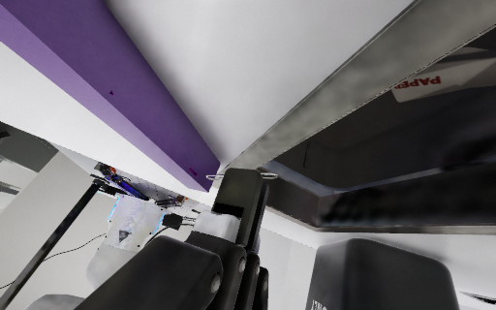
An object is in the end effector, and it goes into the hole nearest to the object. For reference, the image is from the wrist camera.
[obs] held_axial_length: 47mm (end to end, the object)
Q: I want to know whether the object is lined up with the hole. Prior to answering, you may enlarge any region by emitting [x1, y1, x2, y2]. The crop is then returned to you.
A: [150, 120, 250, 220]
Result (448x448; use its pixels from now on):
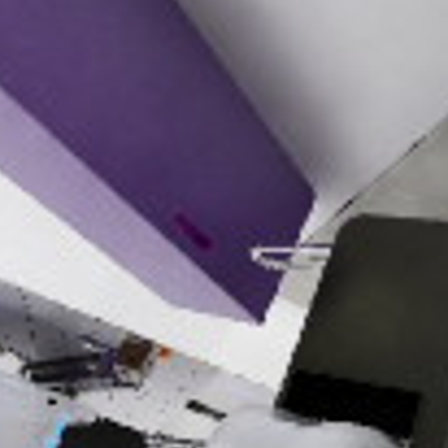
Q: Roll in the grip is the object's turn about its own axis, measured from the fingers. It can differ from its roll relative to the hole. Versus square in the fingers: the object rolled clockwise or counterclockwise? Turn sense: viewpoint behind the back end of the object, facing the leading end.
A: Counterclockwise
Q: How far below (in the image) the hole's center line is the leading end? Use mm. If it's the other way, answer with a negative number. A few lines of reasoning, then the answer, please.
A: Leading end at (254, 258), hole at (193, 233)
Gap along the axis ≈ 11.2 mm
Pushed straight in, it lands at (191, 246)
Its miss has a component of 13.6 px toward the bottom of the picture
Scale that way ≈ 6.75 px/mm
Offset = 13.6 / 6.75 = 2.0 mm
Final answer: 2.0
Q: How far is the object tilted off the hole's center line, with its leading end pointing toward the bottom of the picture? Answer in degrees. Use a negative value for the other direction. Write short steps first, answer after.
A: Leading end at (254, 258)
10 mm back along its center line: (314, 257)
If it were straight, that would be at (314, 270)
The difference has a component of 12.6 px toward the top of the picture
At about 7.2 px/mm, that's 12.6 / 7.2 = 1.8 mm
Its back end leans asin(1.8 / 10) = 10° that way, so its leading end points toward the bottom of the picture
Final answer: 10
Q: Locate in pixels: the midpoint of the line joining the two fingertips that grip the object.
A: (442, 254)
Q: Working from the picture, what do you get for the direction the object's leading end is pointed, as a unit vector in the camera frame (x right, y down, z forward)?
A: [-0.93, 0.06, 0.35]
